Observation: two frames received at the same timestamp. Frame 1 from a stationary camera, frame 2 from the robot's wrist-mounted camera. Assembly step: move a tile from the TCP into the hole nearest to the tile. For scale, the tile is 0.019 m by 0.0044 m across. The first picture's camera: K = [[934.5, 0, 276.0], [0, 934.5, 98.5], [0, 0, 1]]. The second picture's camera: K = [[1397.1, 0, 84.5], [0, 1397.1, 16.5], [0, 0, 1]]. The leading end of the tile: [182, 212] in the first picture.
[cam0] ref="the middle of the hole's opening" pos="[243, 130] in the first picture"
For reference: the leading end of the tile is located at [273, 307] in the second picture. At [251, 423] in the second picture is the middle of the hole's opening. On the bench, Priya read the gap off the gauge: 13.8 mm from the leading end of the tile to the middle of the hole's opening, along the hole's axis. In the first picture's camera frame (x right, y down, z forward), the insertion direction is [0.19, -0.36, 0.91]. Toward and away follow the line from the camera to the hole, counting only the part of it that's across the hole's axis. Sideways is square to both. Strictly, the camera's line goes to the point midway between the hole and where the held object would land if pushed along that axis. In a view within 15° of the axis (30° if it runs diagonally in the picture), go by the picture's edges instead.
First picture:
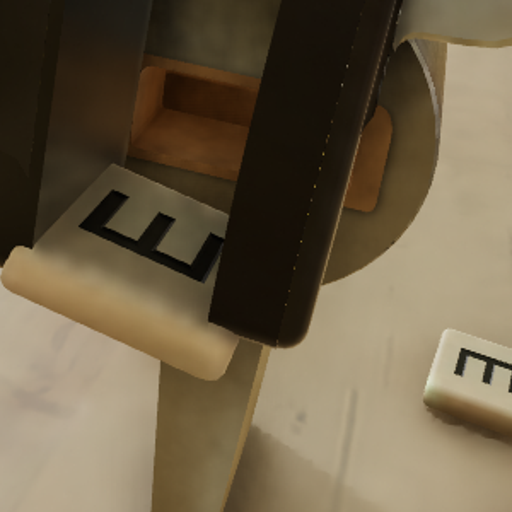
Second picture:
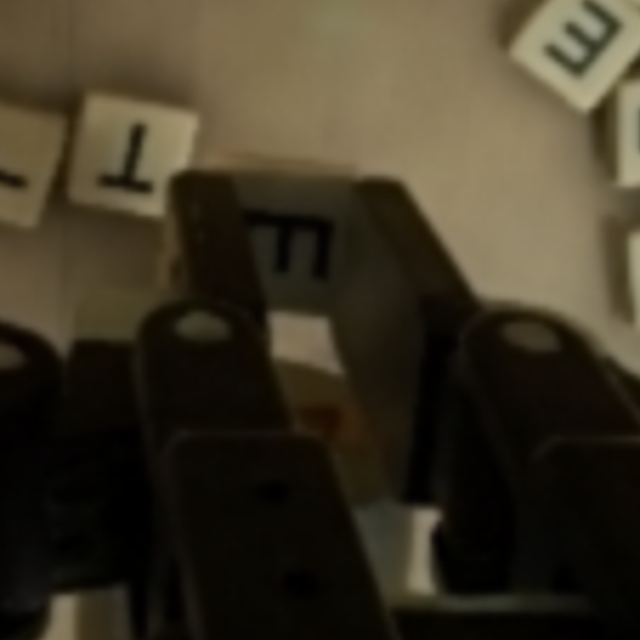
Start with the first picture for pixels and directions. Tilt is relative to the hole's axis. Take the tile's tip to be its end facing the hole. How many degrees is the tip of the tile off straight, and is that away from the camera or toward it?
4°, away from the camera

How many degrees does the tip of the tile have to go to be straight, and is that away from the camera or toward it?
4°, toward the camera

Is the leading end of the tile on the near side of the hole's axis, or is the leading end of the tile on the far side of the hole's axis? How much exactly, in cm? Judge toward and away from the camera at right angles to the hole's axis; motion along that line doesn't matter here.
0.37 cm to the far side

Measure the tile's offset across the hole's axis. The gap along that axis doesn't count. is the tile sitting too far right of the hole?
no

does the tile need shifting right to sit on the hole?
yes

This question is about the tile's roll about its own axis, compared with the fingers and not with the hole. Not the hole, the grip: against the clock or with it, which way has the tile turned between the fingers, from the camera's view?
with

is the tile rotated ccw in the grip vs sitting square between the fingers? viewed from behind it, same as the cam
no

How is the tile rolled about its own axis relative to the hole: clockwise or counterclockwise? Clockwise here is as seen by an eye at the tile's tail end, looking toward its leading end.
Clockwise
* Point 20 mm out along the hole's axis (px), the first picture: [192, 221]
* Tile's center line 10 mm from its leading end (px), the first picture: [149, 260]
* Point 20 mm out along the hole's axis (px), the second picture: [262, 269]
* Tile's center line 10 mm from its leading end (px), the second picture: [280, 232]
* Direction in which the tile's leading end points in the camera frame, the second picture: [-0.05, 0.96, 0.27]
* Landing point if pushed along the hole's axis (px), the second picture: [265, 411]
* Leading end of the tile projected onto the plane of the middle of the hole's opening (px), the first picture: [218, 151]
